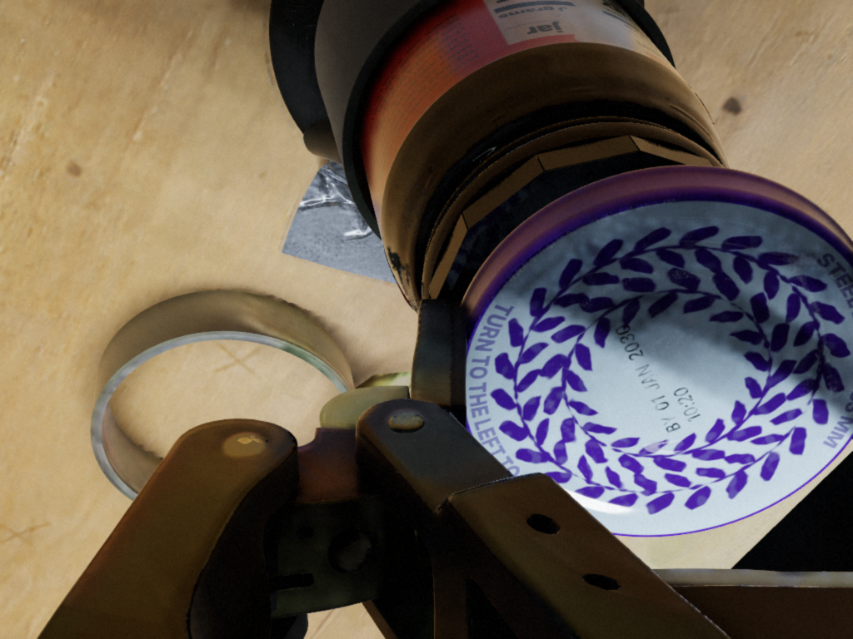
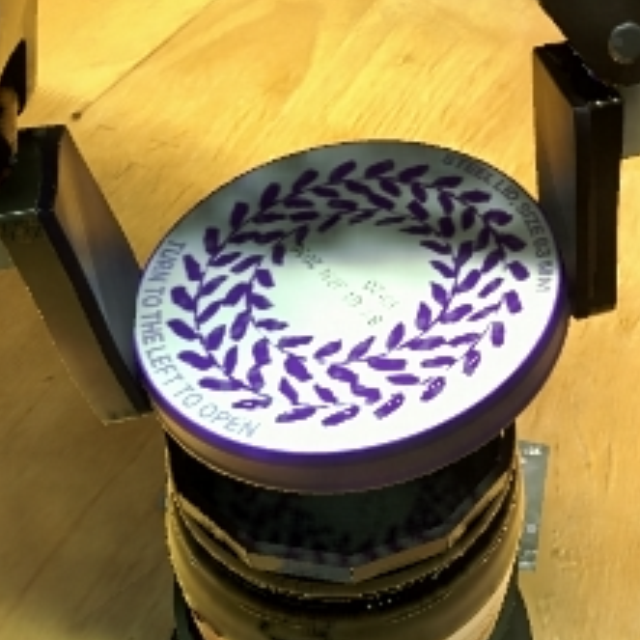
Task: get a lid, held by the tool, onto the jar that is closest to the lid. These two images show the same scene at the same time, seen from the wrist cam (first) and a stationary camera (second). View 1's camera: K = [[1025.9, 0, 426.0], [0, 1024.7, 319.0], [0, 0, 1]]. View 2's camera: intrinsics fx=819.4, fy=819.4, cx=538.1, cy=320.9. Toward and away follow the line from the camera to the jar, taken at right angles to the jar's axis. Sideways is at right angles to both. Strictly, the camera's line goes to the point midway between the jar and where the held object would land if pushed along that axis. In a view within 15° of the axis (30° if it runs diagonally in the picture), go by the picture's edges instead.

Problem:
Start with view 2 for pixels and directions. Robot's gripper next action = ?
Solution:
Swing the lid's back end 9 degrees right and 2 degrees towards the camera, pivoting on its leading end. Move the lid 2.6 mm left and 4.3 mm towards the camera. Then slide it straight on.
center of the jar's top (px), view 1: (602,306)
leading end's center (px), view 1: (659,356)
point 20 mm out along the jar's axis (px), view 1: (637,376)
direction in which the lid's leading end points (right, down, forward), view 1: [0.01, -0.54, 0.84]
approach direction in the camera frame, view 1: [-0.15, -0.58, 0.80]
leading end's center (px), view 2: (360,305)
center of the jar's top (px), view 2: (348,400)
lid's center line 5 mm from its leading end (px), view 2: (354,284)
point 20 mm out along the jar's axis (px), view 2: (344,329)
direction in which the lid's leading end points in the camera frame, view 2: [0.02, 0.64, 0.77]
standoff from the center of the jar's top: 20.3 mm
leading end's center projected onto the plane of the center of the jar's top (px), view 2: (362,379)
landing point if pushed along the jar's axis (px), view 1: (621,285)

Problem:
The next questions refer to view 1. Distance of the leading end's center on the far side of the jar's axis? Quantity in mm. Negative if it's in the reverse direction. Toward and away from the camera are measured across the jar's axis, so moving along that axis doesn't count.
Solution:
-2.2

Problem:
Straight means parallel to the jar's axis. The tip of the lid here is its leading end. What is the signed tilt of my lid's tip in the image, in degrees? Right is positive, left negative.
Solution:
7°

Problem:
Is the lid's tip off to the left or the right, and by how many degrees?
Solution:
The right, 7°
